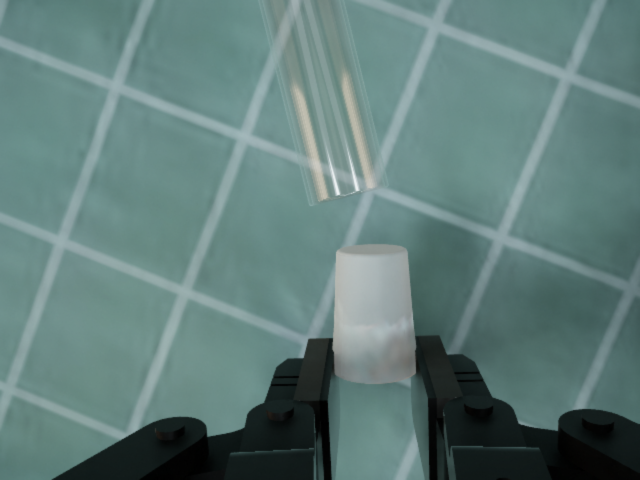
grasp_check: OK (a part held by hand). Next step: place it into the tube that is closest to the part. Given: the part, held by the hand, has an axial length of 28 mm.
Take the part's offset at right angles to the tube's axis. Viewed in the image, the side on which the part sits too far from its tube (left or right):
Right
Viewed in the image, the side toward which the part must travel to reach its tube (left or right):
Left
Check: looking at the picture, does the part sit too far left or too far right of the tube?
Too far right
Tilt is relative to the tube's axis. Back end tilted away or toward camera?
away
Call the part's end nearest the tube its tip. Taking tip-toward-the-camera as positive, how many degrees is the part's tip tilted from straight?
4.0 degrees
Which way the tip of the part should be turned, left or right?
It should be turned to the left.
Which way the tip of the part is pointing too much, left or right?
It points too much to the right.
